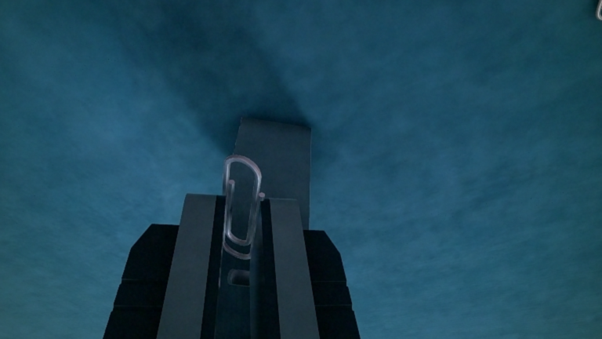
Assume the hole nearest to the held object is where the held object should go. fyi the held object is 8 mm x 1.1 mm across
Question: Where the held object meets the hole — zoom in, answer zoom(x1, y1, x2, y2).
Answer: zoom(130, 140, 310, 320)
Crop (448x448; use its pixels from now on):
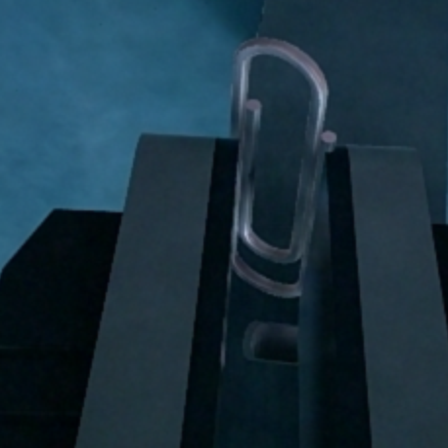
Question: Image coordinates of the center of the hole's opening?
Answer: [308, 346]
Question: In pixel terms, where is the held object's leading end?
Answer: [265, 288]
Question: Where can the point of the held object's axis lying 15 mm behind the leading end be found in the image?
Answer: [276, 176]
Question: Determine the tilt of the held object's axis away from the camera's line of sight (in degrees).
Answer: 33
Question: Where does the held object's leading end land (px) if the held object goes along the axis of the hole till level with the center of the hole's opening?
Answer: [259, 344]
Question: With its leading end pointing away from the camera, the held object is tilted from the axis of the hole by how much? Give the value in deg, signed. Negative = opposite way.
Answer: -1
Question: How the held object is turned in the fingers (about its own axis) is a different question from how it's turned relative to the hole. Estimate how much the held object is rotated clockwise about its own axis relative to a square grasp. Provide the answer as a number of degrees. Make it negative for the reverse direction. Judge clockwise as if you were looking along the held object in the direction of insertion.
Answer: 27
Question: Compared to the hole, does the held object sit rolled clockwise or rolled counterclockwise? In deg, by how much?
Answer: 20° clockwise
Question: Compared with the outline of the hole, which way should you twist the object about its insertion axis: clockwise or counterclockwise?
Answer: Twist it counterclockwise.
